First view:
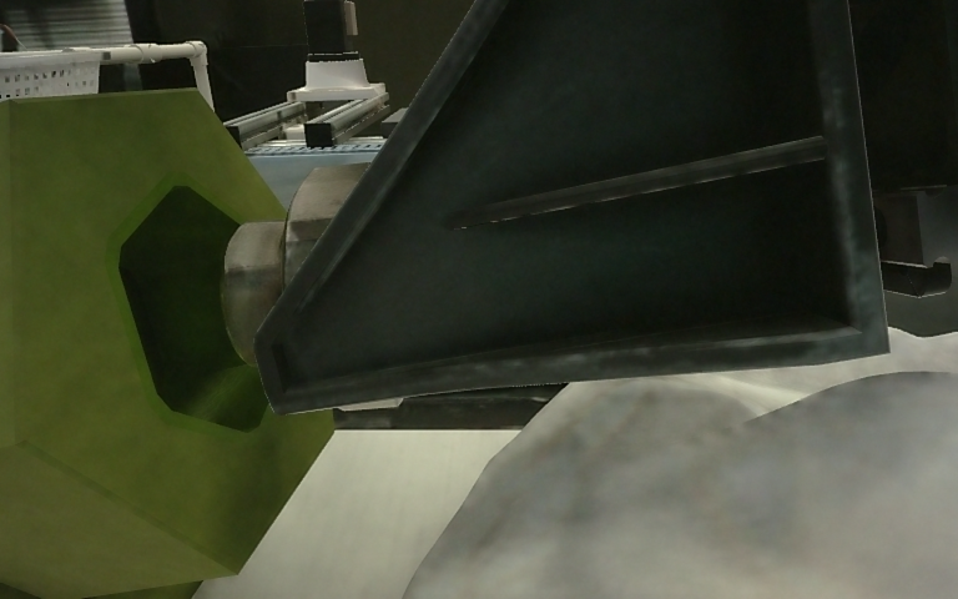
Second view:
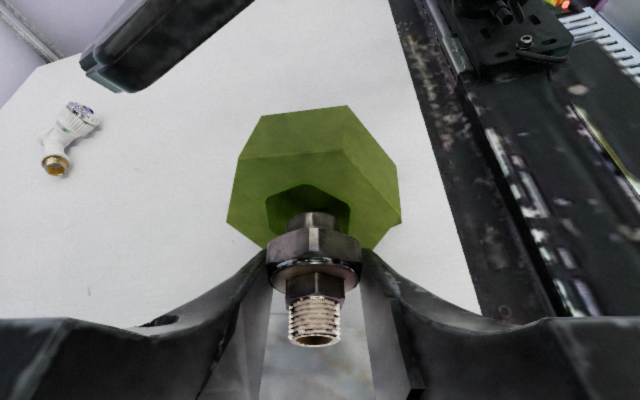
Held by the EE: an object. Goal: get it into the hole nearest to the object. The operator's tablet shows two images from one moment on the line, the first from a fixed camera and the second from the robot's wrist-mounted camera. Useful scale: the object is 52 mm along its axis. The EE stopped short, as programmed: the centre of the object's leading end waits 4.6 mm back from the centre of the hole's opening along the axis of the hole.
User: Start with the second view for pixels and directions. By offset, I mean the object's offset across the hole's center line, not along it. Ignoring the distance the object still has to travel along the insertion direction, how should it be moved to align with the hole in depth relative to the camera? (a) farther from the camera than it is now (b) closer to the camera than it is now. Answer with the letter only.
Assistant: a
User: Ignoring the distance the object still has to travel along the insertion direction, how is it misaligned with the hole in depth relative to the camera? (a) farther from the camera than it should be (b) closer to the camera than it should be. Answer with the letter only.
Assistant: b
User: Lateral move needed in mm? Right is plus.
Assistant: -3.7 mm
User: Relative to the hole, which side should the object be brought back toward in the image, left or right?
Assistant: Left
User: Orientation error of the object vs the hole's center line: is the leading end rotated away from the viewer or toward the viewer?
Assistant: Toward
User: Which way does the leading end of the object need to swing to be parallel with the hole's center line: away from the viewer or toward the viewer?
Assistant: Away
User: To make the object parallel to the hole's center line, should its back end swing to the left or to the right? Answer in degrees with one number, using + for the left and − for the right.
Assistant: 9
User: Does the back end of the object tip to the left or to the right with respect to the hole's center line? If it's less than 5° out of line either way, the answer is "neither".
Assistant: Right
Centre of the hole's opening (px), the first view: [218, 309]
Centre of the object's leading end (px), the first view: [251, 298]
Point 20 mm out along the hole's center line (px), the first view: [317, 284]
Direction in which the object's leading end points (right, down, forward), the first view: [-0.99, 0.09, 0.08]
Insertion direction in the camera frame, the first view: [-0.95, 0.22, 0.23]
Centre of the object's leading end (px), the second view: [314, 226]
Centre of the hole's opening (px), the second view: [307, 219]
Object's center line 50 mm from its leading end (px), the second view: [314, 336]
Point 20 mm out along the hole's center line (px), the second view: [301, 251]
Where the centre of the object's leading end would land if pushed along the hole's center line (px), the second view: [315, 219]
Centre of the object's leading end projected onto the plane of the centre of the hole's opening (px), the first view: [229, 303]
